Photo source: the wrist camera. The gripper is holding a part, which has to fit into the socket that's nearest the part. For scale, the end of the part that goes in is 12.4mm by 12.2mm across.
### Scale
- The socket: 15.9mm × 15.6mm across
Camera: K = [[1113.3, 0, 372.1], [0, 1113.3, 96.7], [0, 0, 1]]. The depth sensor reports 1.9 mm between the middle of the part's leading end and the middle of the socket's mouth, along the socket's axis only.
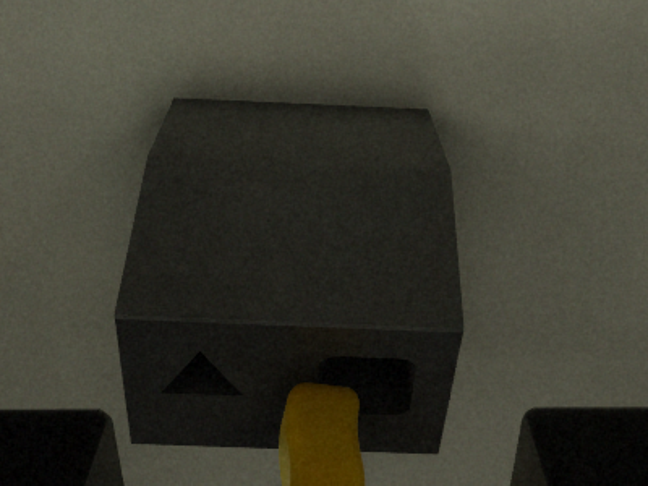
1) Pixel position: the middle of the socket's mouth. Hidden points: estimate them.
[365, 386]
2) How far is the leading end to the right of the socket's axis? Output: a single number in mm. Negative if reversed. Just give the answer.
-7.2
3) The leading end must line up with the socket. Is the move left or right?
Right
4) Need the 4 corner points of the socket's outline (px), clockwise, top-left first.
[319, 355], [417, 359], [408, 415], [315, 412]
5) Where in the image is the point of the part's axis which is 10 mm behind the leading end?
[319, 453]
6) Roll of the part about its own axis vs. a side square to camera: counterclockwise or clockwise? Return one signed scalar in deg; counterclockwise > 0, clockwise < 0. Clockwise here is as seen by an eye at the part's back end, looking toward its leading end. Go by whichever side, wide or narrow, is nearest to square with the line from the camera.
-9
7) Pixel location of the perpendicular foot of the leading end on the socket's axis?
[365, 396]
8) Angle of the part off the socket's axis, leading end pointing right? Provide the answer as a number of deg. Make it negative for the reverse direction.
-1
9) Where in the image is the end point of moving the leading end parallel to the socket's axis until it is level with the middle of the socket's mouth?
[321, 387]
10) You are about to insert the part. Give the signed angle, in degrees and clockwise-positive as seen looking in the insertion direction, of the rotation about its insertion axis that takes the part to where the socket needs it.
-7°
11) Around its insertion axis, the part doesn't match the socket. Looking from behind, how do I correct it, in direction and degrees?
Counter-clockwise by 7°
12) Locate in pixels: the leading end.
[320, 397]
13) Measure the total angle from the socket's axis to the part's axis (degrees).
1°
